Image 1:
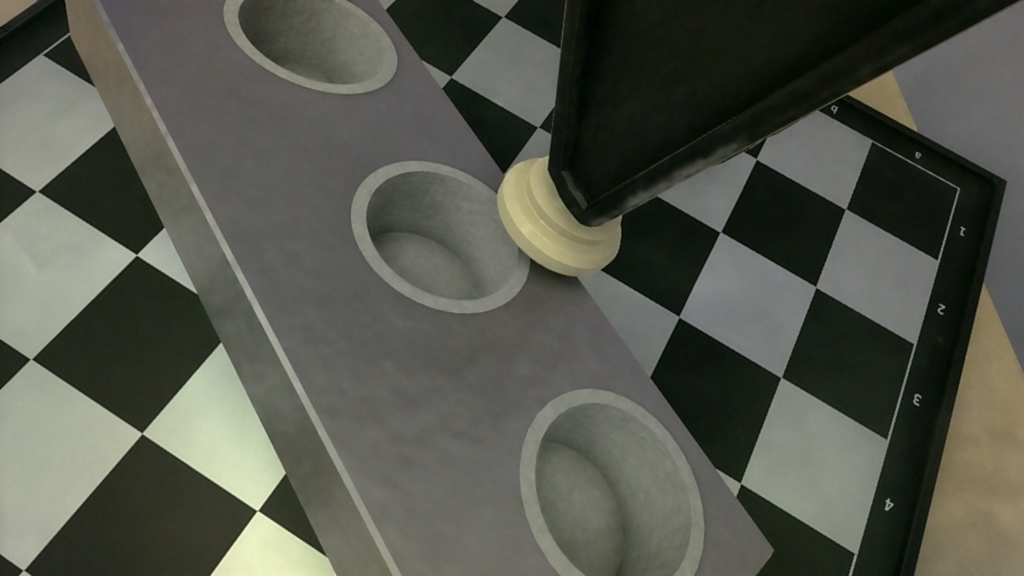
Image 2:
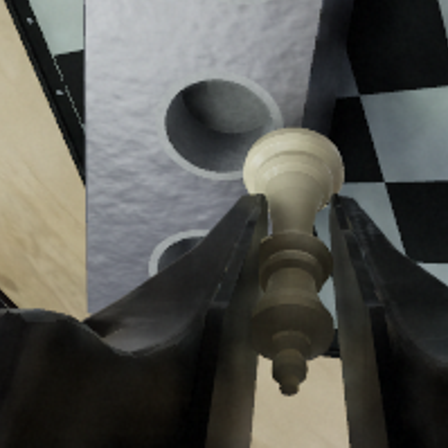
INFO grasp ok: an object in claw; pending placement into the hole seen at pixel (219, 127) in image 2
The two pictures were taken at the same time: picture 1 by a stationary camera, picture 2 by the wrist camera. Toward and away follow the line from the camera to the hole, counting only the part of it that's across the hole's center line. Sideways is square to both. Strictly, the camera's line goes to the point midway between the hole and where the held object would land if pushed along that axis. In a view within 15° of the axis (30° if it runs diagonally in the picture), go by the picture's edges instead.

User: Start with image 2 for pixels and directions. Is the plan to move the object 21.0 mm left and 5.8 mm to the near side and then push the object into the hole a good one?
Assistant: Yes. It's already straight, so go ahead.
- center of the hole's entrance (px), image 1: (446, 231)
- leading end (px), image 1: (555, 222)
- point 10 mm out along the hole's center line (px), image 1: (467, 195)
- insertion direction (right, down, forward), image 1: [-0.43, 0.53, 0.73]
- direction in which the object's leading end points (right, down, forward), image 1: [-0.46, 0.53, 0.71]
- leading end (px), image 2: (293, 167)
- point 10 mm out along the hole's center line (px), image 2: (213, 149)
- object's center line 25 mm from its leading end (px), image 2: (292, 237)
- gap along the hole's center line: 3.9 mm
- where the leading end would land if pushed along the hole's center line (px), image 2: (294, 158)
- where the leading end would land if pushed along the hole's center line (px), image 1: (545, 234)
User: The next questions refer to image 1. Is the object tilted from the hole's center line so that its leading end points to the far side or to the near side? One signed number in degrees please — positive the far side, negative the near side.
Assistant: -1
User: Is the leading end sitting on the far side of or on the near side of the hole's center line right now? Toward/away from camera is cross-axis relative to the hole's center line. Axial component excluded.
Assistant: far side
